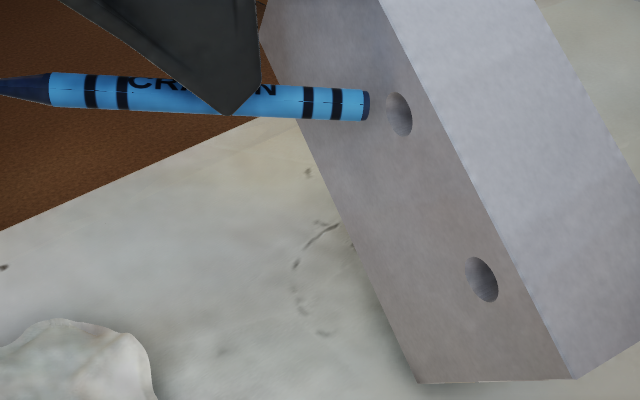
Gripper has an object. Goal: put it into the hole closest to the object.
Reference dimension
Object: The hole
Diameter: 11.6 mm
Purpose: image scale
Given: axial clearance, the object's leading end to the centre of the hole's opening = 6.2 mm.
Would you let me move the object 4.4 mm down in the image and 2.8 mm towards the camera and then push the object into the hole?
No. Swing the object's back end 20 degrees down in the image and 15 degrees towards the camera, pivoting on its leading end. Then make that move, and push it straight in.

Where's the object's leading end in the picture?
[367, 105]

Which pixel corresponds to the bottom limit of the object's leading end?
[366, 120]

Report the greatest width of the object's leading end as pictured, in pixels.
30

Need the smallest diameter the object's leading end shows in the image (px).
6

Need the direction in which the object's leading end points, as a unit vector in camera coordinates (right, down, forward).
[0.99, 0.03, 0.14]

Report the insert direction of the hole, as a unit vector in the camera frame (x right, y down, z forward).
[0.87, -0.33, 0.36]

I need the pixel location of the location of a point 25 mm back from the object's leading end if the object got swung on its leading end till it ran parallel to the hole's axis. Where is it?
[276, 134]

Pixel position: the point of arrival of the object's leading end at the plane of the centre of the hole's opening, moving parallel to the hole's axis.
[387, 99]

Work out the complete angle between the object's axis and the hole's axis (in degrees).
25
